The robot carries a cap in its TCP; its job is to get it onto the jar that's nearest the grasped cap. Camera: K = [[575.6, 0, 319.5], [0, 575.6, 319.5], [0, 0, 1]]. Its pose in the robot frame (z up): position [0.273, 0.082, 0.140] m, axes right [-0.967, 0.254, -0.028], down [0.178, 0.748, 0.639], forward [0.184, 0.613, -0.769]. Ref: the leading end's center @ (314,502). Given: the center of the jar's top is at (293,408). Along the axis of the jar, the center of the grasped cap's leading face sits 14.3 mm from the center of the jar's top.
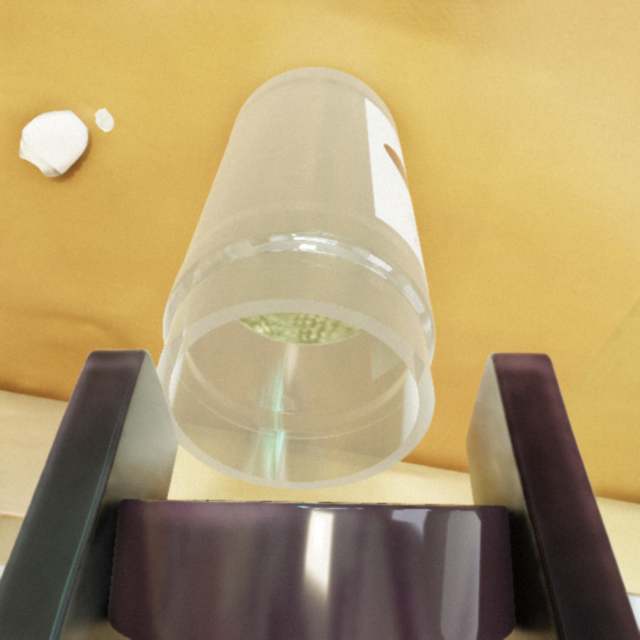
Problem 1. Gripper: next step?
Tilt the cap's tail end 2.2° left and 32.8° to the near side, pivoting on its leading end. Shift the cap 3 mm left. Then guide it straight on.
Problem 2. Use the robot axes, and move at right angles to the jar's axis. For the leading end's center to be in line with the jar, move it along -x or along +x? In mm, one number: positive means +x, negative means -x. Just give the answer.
3
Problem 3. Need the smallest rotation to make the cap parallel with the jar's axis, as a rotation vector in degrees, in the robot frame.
[32, -8, 0]
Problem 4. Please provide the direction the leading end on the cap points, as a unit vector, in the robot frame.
[-0.13, -0.53, -0.84]
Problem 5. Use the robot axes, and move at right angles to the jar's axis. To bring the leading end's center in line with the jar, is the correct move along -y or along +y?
-y
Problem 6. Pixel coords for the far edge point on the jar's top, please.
(290,489)
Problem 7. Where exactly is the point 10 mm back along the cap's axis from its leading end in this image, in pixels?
(312,594)
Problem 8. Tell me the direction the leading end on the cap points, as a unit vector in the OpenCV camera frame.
[0.02, -0.95, 0.30]
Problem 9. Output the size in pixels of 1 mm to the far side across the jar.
4.8
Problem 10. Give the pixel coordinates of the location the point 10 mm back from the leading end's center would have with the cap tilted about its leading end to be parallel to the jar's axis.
(310,585)
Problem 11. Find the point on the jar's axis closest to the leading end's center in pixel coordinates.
(286,499)
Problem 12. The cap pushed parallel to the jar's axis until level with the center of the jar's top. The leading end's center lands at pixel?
(317,411)
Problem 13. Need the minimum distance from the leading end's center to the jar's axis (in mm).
3 mm
